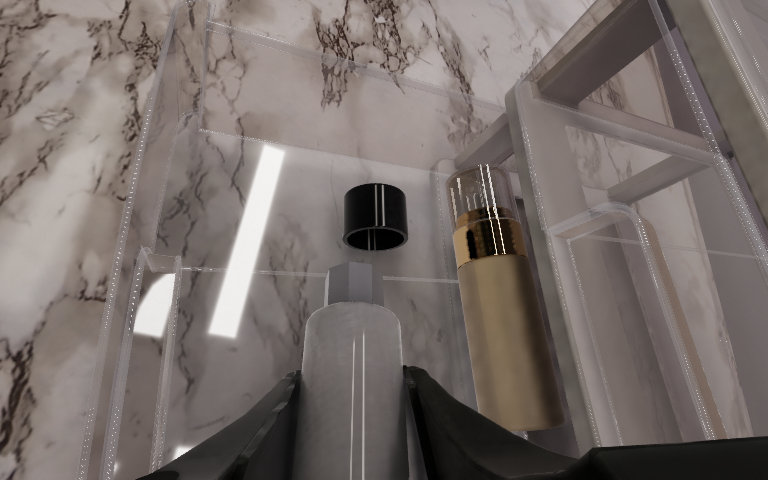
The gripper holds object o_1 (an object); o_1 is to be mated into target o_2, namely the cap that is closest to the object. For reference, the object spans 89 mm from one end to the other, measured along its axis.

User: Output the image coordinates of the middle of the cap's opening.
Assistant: (375, 240)
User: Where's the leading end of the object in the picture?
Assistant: (354, 277)
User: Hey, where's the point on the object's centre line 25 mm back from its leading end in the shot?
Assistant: (353, 336)
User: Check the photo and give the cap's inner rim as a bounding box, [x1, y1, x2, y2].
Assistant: [347, 228, 404, 250]
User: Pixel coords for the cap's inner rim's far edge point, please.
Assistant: (375, 250)
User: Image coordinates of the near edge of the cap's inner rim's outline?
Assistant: (376, 228)
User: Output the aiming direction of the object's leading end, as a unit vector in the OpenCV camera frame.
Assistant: [-0.03, -0.80, 0.60]
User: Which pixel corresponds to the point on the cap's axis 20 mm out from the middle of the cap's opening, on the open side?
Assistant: (376, 285)
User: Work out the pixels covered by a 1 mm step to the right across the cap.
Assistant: 2.4
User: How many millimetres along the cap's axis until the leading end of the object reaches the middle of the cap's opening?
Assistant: 17.5 mm
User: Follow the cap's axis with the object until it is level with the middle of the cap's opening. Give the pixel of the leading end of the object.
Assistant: (353, 236)
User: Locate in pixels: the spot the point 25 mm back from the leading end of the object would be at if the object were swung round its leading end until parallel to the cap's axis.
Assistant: (354, 341)
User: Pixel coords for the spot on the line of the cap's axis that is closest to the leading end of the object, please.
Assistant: (376, 279)
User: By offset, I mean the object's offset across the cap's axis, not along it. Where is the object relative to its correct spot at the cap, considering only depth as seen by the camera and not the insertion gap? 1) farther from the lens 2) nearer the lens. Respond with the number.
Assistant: 2
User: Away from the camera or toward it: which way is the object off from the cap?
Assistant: toward
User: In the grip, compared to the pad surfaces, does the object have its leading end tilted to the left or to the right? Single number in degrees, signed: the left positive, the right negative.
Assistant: -1.7
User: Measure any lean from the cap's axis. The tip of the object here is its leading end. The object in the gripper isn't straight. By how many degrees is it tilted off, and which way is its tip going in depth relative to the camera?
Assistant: 14.8°, tip away from the camera
